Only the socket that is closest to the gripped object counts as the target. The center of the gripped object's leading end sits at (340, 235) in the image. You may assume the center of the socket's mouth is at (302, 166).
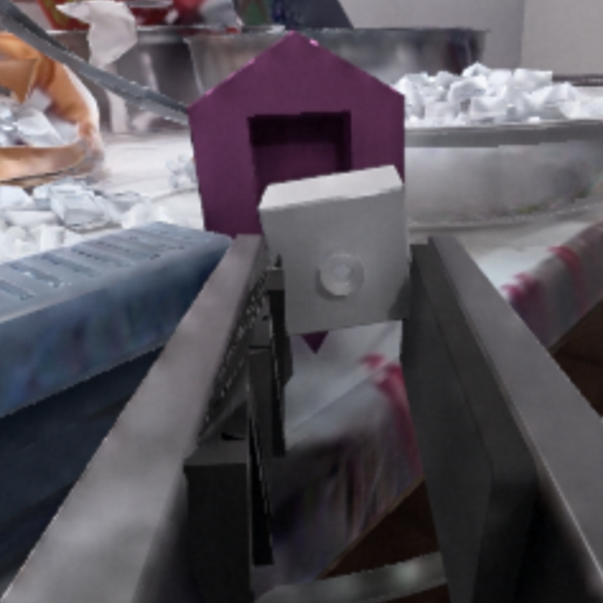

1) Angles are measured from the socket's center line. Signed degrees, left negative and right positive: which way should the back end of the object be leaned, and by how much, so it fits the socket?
+7.2°
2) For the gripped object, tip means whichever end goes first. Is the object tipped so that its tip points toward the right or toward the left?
Its tip points toward the right.
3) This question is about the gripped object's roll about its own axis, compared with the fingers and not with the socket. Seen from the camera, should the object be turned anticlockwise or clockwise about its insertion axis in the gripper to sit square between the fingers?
Clockwise
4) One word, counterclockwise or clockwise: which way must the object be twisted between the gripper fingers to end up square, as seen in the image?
clockwise
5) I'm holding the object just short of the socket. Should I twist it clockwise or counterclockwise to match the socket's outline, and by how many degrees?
Clockwise, 6.5 degrees.
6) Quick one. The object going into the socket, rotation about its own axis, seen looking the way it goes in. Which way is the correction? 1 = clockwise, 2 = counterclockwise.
1
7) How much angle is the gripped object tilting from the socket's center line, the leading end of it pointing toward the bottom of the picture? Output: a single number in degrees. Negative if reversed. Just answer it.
-1.9
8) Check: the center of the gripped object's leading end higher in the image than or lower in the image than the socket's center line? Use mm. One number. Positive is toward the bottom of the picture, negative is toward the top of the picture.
4.2
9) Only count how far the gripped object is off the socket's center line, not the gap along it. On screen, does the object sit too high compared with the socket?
No
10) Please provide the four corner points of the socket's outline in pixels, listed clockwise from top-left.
(246, 116), (350, 110), (354, 212), (257, 219)
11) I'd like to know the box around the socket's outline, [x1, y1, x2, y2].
[246, 110, 354, 219]
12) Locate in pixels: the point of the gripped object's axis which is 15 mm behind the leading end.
(341, 272)
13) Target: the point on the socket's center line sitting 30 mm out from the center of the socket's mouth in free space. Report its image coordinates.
(319, 198)
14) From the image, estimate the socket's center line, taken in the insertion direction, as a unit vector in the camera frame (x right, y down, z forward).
[-0.14, -0.42, 0.90]
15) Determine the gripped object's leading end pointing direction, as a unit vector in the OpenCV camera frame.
[-0.02, -0.46, 0.89]
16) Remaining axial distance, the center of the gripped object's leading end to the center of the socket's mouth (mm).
Unclear from nearly end-on: probably 33 to 46 mm. A look from the side would settle it.
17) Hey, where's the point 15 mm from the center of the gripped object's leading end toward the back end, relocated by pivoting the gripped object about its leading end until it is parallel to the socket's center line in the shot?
(357, 267)
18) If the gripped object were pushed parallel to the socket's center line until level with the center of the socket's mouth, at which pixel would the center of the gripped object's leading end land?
(315, 187)
